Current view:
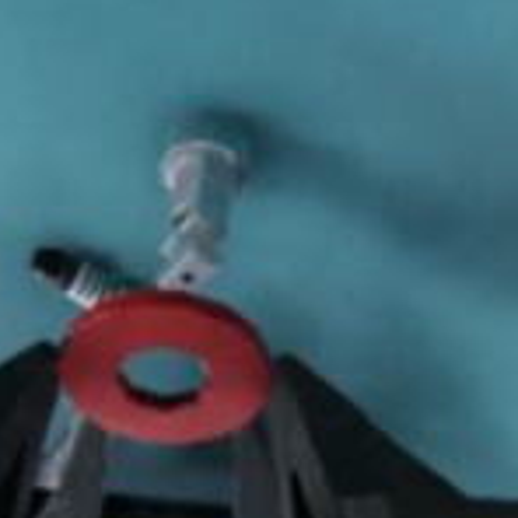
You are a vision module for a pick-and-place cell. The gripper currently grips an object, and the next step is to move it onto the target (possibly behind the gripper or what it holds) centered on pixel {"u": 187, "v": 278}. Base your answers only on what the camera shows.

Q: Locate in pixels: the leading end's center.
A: [164, 363]
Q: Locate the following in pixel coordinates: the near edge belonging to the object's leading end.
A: [176, 287]
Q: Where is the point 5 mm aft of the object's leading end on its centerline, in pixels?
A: [163, 382]
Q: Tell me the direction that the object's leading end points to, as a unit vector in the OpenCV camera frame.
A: [0.07, -0.76, 0.64]
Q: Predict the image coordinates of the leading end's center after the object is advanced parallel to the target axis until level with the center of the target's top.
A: [177, 284]
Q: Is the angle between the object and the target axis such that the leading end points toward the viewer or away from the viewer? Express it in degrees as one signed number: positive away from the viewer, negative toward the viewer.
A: -3
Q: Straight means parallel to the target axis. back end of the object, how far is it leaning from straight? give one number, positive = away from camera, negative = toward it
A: +3°
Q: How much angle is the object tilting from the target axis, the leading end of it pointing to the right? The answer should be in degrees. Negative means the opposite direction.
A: -3
